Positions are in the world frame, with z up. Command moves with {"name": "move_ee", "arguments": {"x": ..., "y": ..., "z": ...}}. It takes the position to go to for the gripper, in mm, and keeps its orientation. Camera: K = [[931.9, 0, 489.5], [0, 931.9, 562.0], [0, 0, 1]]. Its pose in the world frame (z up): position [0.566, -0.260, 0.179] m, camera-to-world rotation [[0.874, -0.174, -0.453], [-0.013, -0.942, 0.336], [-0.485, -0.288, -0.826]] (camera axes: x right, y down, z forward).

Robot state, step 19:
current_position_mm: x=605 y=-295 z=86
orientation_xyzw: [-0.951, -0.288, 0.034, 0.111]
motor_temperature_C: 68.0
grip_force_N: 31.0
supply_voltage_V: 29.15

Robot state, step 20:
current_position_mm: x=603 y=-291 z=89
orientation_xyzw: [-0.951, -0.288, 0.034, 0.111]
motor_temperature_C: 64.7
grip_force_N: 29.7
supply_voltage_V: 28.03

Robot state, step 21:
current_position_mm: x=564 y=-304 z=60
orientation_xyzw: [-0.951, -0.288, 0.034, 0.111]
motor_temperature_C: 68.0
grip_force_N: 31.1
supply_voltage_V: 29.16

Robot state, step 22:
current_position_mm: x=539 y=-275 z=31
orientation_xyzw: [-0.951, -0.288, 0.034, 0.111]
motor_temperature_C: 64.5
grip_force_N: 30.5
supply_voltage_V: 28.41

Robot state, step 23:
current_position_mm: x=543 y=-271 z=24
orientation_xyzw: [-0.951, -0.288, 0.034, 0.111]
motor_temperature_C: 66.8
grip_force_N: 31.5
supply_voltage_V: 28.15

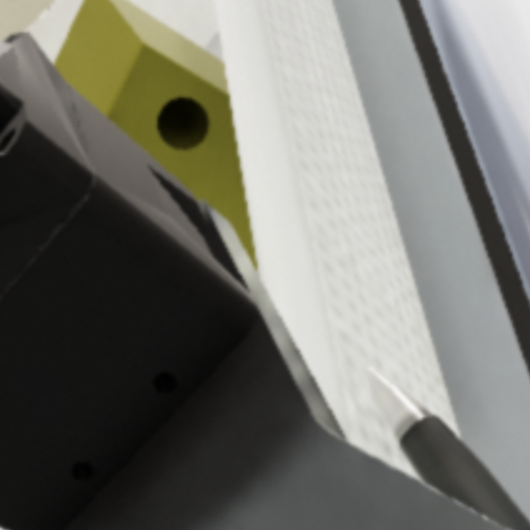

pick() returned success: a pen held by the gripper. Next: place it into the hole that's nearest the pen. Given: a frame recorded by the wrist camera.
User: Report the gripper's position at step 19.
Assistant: x=605 y=-295 z=86

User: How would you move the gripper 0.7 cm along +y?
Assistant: {"name": "move_ee", "arguments": {"x": 543, "y": -264, "z": 24}}
